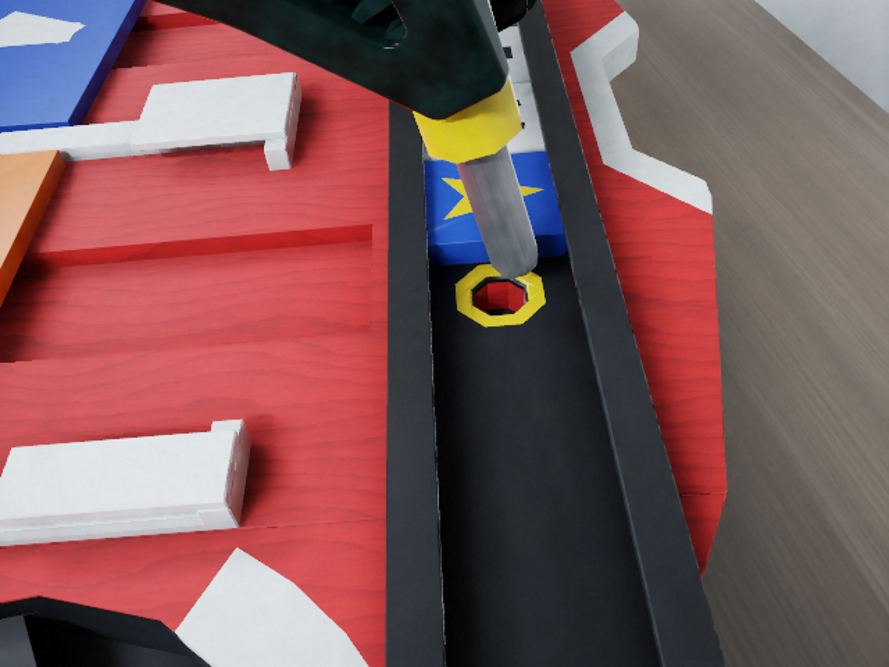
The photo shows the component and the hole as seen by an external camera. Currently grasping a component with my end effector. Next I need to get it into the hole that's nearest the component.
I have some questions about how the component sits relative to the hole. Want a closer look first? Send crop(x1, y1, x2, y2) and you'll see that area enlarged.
crop(360, 80, 670, 390)
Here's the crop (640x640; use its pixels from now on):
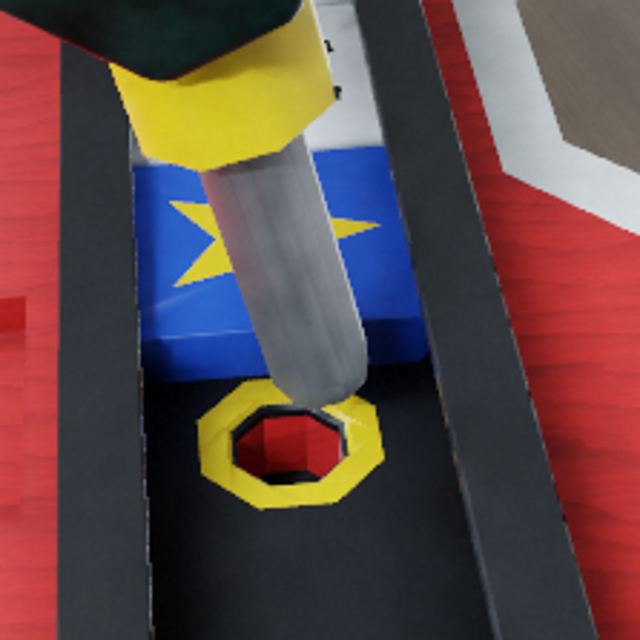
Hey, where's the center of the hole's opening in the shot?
[289, 439]
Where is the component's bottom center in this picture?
[327, 383]
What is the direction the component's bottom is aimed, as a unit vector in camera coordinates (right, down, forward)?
[0.30, 0.69, 0.66]
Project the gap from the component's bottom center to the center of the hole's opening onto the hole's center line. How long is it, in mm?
10.0 mm
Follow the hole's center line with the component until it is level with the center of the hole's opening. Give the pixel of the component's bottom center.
[327, 458]
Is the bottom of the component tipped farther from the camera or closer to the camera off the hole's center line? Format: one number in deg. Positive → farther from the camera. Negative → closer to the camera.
-3
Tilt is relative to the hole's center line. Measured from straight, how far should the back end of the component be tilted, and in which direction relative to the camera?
3°, toward the camera
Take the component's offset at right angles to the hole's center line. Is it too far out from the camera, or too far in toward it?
Too far in toward the camera, 2.7 mm.
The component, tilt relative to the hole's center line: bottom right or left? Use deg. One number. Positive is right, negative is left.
14
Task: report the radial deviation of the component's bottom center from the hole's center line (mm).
4.6 mm
